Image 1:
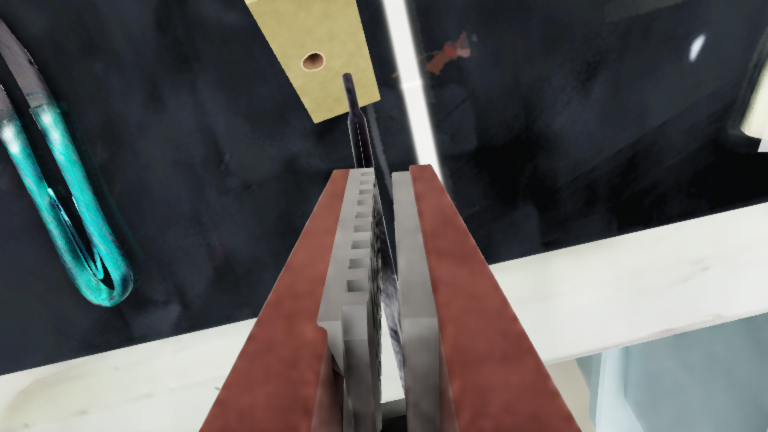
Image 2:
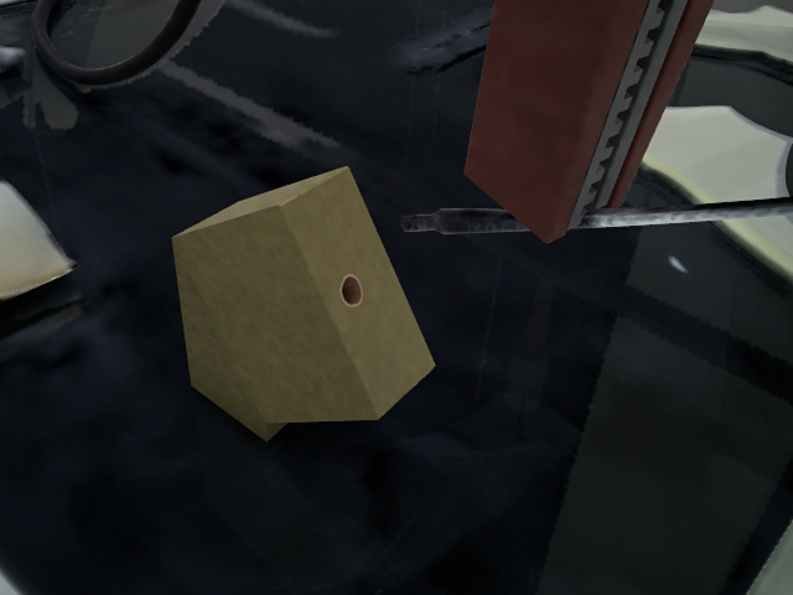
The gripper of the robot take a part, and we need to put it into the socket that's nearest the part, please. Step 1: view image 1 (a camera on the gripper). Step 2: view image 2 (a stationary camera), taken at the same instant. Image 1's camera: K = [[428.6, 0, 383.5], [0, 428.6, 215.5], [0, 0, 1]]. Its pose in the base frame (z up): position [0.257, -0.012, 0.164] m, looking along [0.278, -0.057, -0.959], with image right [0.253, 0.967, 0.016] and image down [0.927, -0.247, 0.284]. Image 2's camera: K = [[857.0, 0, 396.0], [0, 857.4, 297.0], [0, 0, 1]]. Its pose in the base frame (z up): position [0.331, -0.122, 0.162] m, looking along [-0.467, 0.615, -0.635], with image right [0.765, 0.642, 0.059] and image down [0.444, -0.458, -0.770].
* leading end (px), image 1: [346, 75]
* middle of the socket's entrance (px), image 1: [313, 61]
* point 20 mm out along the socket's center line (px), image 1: [336, 132]
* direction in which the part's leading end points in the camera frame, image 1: [-0.22, -0.95, 0.22]
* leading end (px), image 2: [403, 224]
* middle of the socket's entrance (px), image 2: [351, 290]
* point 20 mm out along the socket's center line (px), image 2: [429, 276]
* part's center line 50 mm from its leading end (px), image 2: [647, 209]
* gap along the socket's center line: 14 mm
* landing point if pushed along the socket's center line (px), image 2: [353, 236]
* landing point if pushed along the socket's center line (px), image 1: [329, 25]

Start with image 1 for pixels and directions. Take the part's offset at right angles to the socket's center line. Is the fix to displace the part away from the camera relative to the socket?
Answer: Yes

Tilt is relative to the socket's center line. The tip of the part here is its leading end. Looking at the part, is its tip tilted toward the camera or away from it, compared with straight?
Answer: toward
